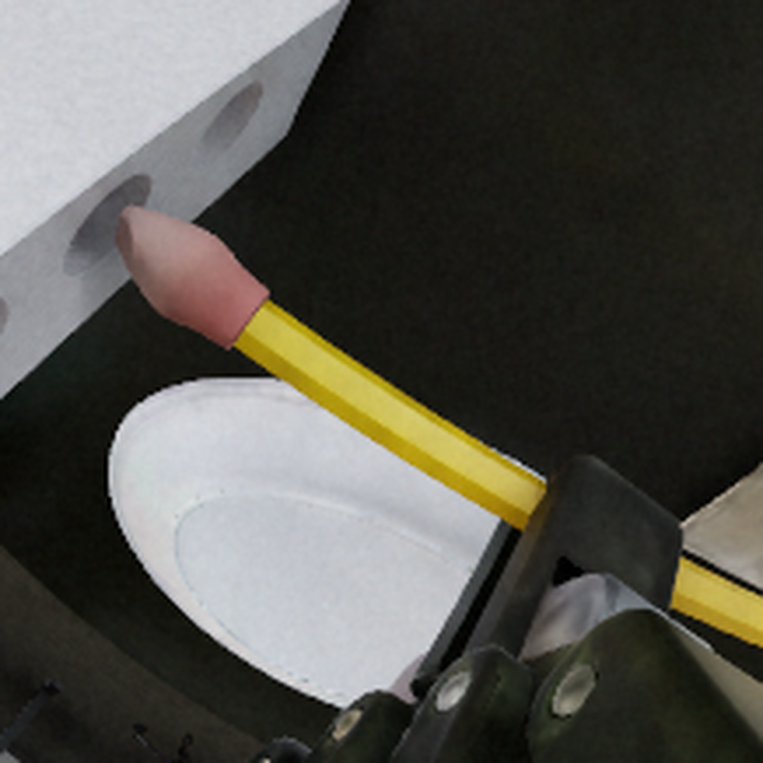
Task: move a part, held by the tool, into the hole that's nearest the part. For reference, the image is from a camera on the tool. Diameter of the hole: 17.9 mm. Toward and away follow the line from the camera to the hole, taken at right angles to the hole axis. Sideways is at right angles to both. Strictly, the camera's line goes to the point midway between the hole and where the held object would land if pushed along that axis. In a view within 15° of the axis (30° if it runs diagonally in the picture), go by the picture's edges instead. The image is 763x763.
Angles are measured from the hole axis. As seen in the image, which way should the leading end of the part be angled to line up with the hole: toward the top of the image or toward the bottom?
top
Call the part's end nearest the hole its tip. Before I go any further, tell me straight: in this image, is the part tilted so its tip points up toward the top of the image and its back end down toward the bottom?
No
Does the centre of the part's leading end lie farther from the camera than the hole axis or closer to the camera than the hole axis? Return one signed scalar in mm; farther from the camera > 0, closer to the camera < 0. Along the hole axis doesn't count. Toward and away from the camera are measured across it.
-2
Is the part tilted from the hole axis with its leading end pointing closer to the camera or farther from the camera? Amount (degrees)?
Closer, 3 deg
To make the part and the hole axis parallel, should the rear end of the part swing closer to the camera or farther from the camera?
Closer
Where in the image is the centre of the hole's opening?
(108, 225)
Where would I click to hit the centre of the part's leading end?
(120, 221)
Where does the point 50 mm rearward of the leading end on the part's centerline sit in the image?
(430, 443)
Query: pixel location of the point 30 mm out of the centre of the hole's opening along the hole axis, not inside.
(284, 368)
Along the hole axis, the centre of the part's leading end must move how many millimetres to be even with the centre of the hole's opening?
1 mm
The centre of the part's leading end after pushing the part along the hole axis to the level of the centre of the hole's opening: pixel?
(112, 215)
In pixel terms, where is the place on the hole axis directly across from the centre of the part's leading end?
(116, 232)
